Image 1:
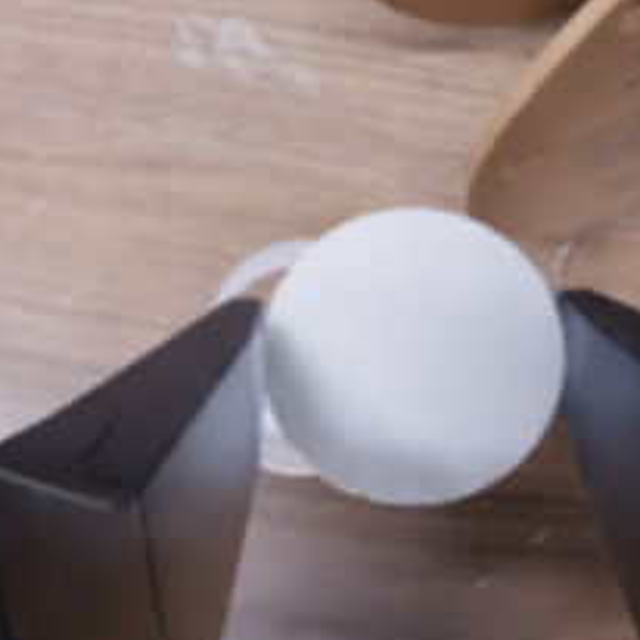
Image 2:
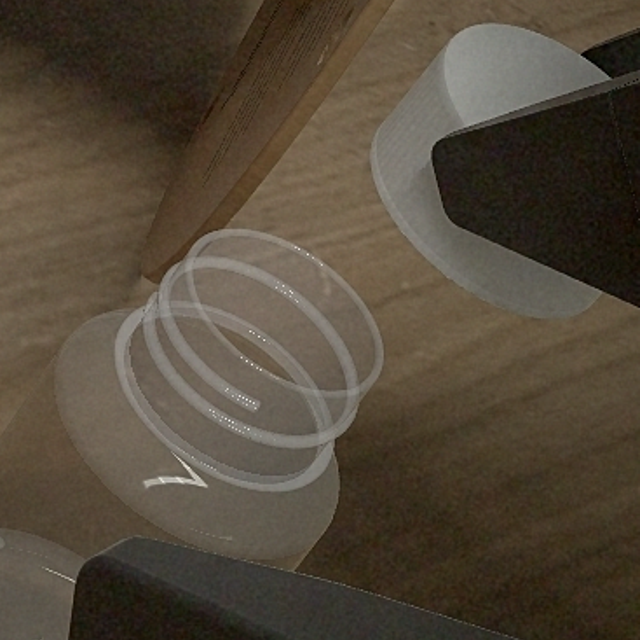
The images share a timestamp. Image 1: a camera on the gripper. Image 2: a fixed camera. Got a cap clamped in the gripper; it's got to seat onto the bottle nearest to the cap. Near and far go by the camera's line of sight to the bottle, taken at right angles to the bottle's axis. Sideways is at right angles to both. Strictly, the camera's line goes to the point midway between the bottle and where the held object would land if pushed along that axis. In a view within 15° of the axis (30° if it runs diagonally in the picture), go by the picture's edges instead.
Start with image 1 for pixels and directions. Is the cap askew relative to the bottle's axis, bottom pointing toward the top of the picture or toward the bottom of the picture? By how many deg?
2 degrees up

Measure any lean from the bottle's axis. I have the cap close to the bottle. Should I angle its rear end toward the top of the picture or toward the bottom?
Top

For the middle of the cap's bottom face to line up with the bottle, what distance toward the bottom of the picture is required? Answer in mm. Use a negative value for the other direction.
-11.2

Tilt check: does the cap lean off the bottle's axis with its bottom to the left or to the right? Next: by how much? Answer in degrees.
1 degree right

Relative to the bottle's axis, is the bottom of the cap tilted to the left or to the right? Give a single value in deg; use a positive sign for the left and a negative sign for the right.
-1

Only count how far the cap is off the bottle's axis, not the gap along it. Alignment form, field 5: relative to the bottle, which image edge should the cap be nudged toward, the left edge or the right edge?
Left edge

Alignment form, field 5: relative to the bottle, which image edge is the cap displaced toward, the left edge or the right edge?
Right edge

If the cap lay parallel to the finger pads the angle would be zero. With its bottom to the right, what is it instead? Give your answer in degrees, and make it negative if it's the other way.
-1

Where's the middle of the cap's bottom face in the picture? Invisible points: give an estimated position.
(401, 369)

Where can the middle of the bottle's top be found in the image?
(303, 326)

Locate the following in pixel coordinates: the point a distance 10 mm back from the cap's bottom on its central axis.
(409, 360)

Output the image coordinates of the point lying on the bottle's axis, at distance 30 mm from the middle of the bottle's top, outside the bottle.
(306, 281)

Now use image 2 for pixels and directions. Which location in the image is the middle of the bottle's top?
(286, 309)

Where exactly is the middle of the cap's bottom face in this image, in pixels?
(486, 213)

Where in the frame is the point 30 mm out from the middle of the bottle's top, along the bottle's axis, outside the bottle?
(399, 154)

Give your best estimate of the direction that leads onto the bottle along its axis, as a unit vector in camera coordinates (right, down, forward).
[-0.46, 0.68, 0.57]

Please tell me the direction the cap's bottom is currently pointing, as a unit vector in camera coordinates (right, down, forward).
[-0.47, 0.65, 0.60]

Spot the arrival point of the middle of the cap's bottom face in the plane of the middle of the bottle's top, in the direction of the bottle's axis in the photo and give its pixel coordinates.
(393, 336)

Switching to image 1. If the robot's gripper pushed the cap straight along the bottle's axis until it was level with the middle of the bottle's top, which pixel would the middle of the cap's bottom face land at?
(384, 392)
